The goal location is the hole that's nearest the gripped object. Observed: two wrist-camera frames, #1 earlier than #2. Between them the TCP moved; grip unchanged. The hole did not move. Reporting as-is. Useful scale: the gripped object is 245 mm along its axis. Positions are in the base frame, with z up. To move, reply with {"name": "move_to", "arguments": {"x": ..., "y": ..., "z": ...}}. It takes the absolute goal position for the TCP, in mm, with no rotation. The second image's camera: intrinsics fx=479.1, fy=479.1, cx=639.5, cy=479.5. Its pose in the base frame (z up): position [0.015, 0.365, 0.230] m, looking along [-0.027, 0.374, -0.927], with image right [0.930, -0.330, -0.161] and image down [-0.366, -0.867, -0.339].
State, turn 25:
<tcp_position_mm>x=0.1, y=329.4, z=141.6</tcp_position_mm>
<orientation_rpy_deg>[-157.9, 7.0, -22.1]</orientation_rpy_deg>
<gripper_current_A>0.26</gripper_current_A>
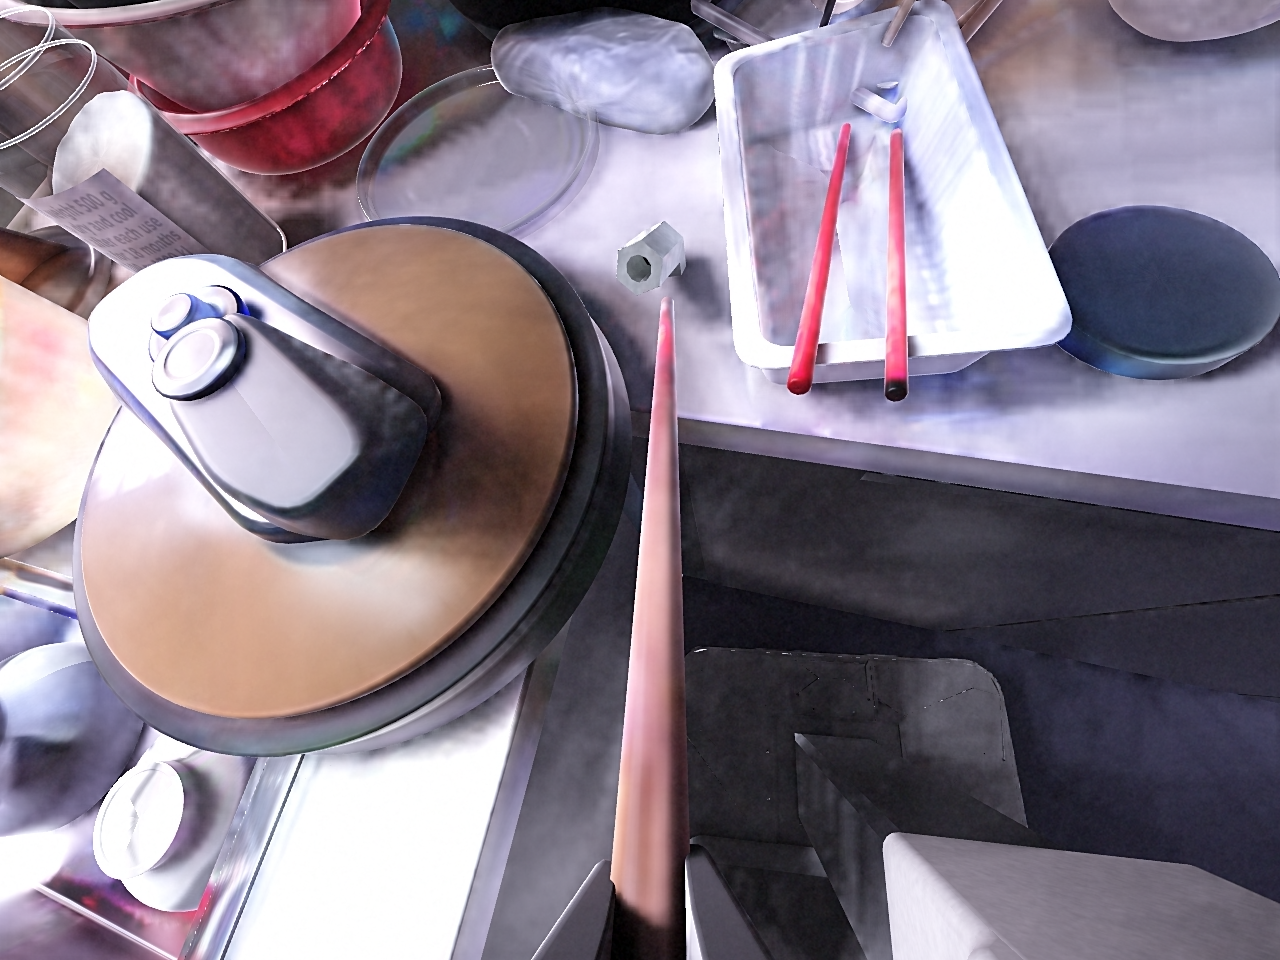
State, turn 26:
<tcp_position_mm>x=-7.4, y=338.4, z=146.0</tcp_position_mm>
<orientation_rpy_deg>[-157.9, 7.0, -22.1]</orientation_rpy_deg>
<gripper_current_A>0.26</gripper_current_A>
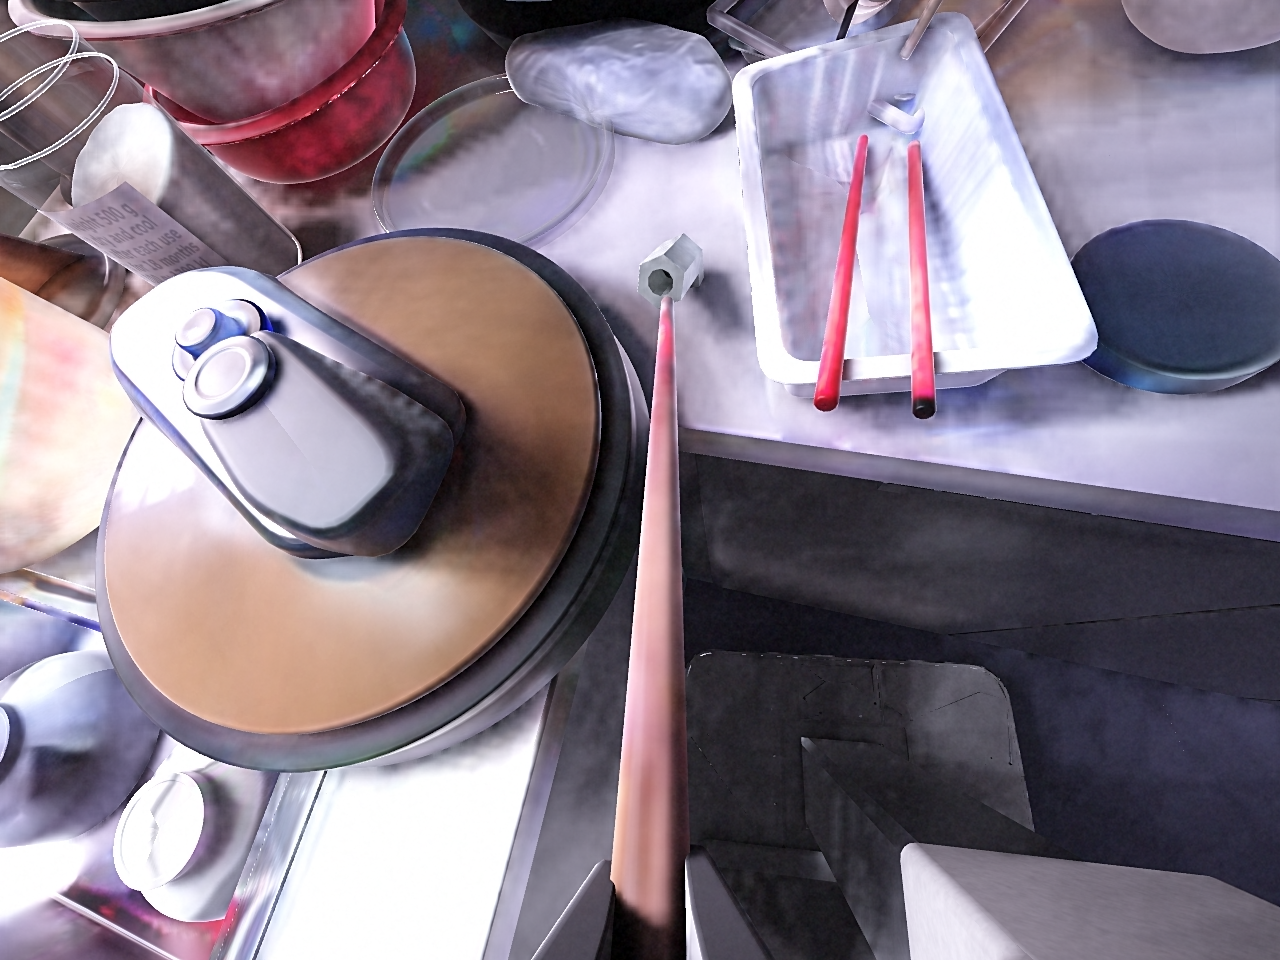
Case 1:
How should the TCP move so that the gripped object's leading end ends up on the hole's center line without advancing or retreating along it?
{"name": "move_to", "arguments": {"x": -8.5, "y": 344.6, "z": 153.1}}
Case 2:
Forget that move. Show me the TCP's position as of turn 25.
x=0.1, y=329.4, z=141.6
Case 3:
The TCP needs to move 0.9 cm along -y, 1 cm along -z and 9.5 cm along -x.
{"name": "move_to", "arguments": {"x": -102.4, "y": 329.4, "z": 136.0}}
